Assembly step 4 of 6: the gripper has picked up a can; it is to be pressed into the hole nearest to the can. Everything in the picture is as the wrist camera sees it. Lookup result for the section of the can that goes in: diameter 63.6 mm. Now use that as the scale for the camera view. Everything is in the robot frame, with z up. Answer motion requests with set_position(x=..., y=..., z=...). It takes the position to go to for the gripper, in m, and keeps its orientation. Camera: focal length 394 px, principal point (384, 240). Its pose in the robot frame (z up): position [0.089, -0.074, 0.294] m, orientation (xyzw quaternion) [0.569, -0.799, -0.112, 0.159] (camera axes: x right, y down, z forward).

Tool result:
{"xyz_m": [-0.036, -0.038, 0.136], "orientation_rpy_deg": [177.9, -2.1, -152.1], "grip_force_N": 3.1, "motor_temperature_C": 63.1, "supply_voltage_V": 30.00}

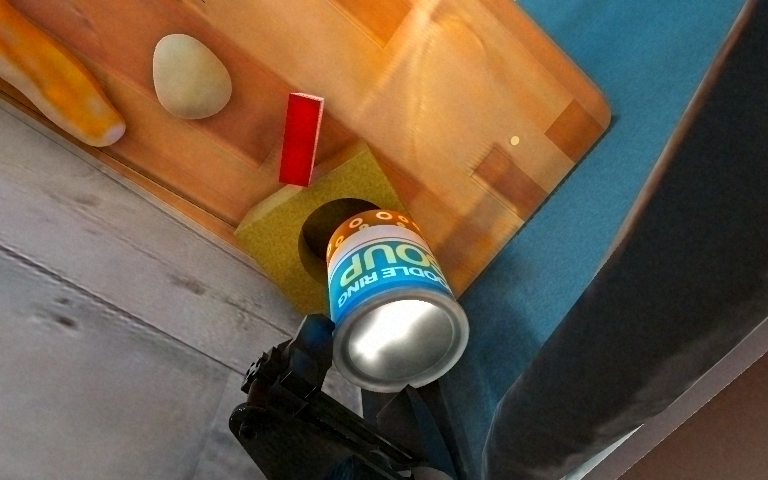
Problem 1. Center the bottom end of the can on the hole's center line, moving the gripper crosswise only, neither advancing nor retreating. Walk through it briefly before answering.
Now at [-0.036, -0.038, 0.136]
Move by [0.008, 0.015, 0.000]
x: -0.036 + 0.008 = -0.028
y: -0.038 + 0.015 = -0.023
z: 0.136 + 0.000 = 0.136
=> set_position(x=-0.028, y=-0.023, z=0.136)
